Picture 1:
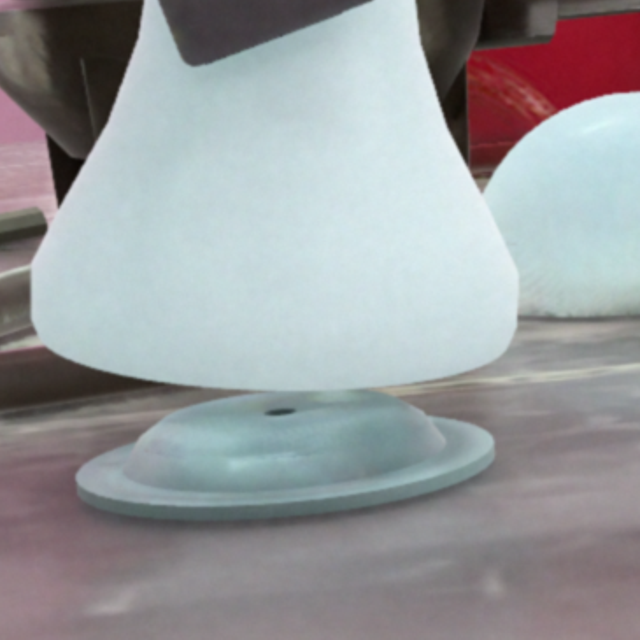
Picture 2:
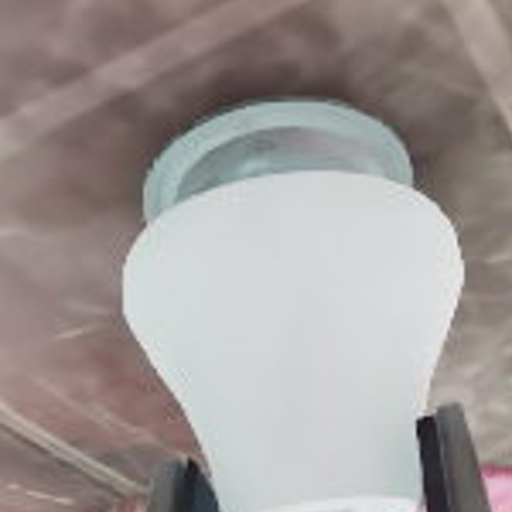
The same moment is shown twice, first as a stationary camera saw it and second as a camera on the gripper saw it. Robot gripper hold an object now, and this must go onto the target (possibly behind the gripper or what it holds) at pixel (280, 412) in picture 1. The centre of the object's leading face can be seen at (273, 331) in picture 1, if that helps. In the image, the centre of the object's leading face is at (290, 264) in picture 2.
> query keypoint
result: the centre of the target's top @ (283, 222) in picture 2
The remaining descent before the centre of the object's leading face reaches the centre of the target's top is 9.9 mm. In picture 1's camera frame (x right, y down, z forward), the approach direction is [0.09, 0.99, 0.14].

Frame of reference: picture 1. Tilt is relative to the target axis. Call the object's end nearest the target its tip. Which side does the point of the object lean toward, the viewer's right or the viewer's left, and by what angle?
The viewer's left, 6°

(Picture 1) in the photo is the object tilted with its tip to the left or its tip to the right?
left

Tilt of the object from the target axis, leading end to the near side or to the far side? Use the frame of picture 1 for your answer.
Far side

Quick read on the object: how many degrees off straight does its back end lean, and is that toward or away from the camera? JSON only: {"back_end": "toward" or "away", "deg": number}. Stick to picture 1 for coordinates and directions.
{"back_end": "toward", "deg": 4}
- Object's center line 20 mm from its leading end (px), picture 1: (276, 167)
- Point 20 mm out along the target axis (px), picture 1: (265, 248)
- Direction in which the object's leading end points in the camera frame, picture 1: [-0.02, 0.98, 0.21]
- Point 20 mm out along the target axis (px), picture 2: (298, 311)
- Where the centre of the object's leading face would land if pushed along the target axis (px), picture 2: (283, 223)
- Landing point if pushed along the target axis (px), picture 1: (280, 412)

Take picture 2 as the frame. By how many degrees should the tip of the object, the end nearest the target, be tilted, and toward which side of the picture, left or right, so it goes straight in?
2° to the left

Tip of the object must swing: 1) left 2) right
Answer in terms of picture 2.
1
